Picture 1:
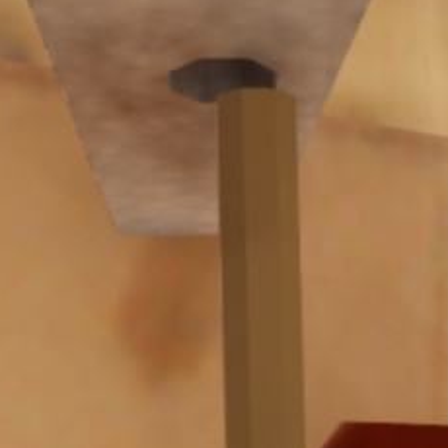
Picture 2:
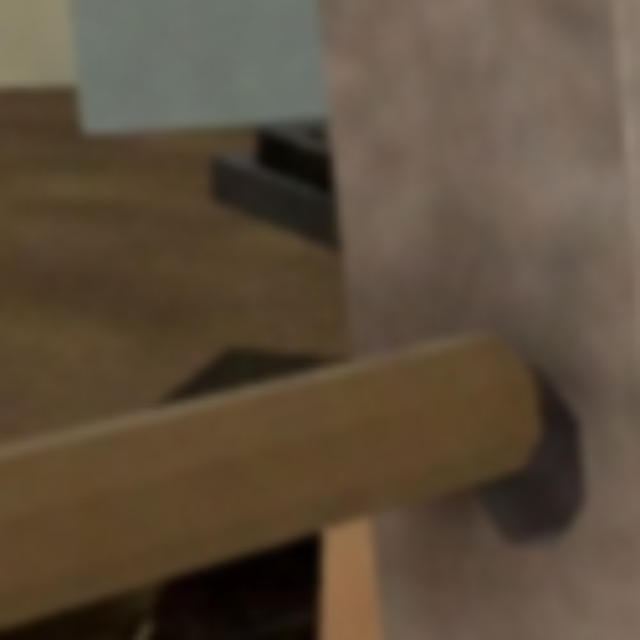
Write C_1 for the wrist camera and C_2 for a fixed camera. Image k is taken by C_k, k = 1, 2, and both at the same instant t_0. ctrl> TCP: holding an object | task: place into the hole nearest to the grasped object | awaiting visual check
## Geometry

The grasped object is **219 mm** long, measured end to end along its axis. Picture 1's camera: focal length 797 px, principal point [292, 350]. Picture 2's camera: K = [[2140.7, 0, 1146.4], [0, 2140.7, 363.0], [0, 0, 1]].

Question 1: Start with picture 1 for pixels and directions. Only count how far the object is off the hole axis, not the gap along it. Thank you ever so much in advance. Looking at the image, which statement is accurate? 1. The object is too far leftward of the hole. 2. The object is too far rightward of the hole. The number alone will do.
2
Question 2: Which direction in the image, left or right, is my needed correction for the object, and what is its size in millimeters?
Left, 3.4 mm
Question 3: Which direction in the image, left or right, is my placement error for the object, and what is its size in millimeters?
Right, 3.4 mm
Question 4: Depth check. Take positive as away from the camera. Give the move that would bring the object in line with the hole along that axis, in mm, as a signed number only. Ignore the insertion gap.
+4.1
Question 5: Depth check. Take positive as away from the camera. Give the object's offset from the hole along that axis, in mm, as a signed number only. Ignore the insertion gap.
-4.1
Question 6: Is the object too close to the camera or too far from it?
Too close
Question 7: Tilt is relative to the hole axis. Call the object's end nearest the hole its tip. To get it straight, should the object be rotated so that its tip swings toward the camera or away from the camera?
Away from the camera
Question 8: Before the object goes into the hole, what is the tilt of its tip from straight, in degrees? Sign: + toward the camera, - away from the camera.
+4.6°
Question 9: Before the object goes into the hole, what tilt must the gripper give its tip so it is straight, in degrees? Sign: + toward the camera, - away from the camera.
-4.6°
